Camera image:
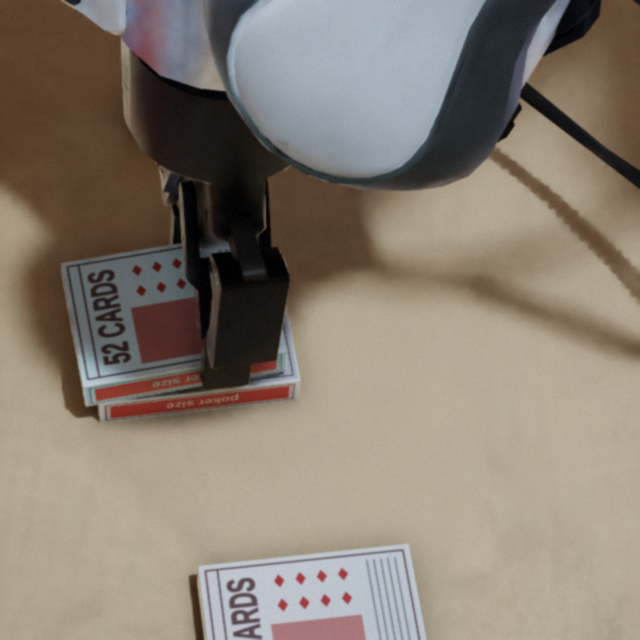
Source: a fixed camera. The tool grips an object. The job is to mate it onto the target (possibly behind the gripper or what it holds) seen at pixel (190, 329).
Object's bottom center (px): (173, 327)
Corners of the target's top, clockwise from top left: (81, 279), (278, 258), (301, 380), (97, 404)
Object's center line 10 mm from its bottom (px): (173, 315)
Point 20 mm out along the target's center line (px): (190, 305)
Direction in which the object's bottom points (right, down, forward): [-0.02, 0.53, 0.85]
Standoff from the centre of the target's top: 3.0 mm
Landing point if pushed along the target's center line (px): (173, 331)
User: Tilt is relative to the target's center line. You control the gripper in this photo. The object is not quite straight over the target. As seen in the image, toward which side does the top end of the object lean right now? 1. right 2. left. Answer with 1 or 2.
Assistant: 2
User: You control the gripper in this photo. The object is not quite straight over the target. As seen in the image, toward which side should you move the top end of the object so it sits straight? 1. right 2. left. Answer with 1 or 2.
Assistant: 1
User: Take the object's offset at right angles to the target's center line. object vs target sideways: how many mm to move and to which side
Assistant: 7.4 mm, right
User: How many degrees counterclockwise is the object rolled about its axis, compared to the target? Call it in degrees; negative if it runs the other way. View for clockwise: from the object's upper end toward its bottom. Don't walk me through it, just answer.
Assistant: 2.7
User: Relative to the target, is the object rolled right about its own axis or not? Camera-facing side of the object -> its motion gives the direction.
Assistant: Yes
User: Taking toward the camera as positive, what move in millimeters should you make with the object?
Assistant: -0.8 mm
